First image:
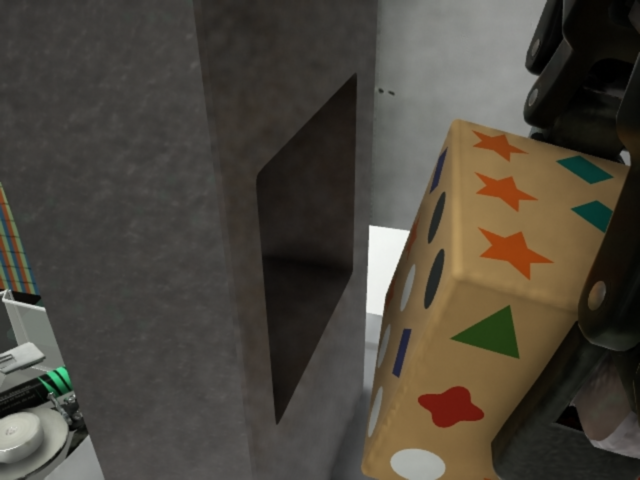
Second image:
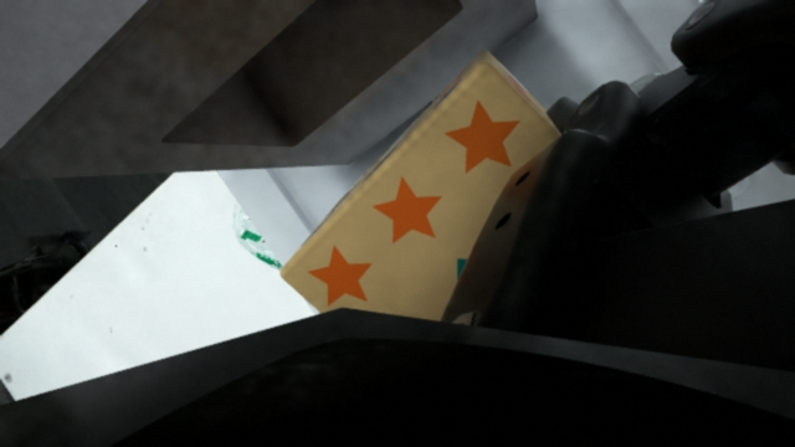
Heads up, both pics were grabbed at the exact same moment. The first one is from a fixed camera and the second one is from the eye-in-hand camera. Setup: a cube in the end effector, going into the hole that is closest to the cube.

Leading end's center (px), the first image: (407, 287)
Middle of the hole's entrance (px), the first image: (319, 238)
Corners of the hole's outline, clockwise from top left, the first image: (357, 70), (352, 272), (276, 428), (255, 175)
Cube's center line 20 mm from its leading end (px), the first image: (496, 313)
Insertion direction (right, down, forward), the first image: [-0.95, -0.16, 0.28]
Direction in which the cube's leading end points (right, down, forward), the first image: [-0.96, -0.27, 0.03]
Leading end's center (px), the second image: (393, 146)
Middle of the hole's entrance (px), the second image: (334, 65)
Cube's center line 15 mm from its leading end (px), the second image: (440, 191)
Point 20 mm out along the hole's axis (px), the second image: (386, 139)
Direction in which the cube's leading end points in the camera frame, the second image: [-0.72, -0.68, -0.12]
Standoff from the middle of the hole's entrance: 20.7 mm
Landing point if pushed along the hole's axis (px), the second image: (343, 73)
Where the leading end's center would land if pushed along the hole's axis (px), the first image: (317, 270)

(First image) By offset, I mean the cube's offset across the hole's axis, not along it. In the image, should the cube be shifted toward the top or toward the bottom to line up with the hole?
Toward the top

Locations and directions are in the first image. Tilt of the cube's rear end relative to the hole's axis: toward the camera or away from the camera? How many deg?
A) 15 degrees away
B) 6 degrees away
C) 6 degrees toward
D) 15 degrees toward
A

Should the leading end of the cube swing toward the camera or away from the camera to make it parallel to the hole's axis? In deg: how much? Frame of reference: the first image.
Away, 15 degrees

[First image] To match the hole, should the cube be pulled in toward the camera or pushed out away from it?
Pulled in

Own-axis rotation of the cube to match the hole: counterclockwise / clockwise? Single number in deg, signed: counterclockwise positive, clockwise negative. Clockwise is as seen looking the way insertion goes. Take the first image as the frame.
-2

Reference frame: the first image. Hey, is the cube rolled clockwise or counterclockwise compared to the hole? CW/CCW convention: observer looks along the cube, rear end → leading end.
Counterclockwise

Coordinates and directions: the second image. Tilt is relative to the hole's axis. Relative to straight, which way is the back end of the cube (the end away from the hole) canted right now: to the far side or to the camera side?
Far side

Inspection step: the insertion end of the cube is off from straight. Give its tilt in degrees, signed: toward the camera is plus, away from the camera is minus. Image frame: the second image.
11°
